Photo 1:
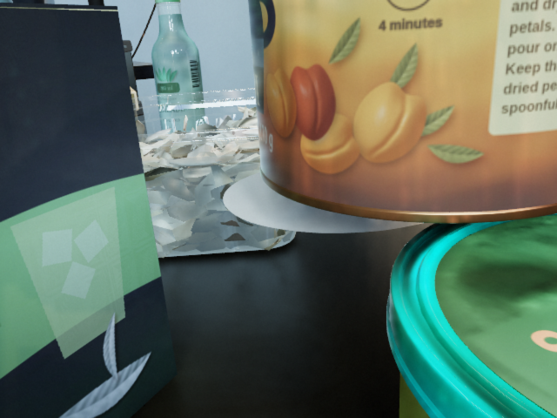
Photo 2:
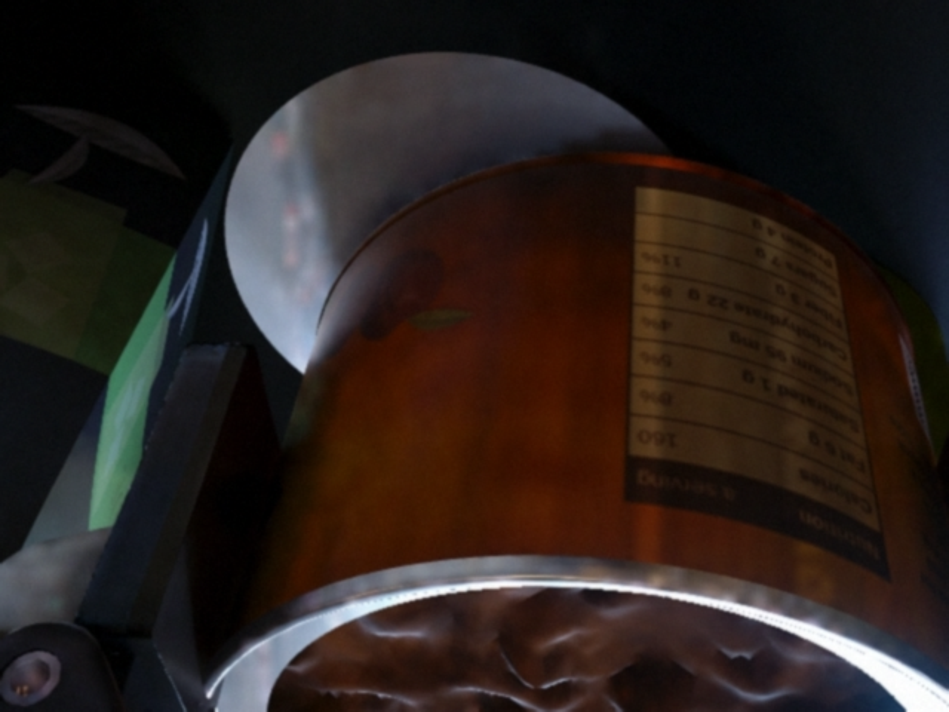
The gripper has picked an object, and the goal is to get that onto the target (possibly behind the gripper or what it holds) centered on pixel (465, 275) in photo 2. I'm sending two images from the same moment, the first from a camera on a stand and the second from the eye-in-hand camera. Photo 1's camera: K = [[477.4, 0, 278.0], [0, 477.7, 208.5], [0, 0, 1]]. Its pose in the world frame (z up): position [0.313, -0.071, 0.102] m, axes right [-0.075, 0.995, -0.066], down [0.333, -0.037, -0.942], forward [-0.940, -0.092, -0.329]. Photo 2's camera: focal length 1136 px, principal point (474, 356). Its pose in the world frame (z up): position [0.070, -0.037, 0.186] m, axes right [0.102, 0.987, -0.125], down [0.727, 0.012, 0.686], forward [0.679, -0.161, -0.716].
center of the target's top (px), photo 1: (341, 187)
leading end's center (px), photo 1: (421, 162)
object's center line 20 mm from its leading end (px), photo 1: (424, 84)
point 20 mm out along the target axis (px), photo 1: (340, 120)
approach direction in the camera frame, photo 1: [0.07, 0.94, 0.33]
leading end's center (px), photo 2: (604, 395)
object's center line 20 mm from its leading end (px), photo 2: (598, 504)
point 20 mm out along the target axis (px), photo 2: (446, 370)
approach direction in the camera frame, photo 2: [0.13, -0.69, 0.72]
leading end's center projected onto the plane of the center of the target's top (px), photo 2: (607, 347)
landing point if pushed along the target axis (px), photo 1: (419, 199)
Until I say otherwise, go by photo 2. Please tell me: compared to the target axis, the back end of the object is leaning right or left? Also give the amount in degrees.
1° right
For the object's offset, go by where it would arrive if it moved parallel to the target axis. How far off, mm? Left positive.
-22.2 mm
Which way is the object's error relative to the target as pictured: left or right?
Right
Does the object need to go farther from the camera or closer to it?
Closer to the camera, by 10.6 mm.
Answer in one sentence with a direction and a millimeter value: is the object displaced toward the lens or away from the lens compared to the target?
It is displaced 10.6 mm away from the lens.
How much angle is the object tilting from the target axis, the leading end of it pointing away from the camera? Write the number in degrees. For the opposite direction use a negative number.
-1
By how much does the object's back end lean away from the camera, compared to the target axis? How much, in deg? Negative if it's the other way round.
1
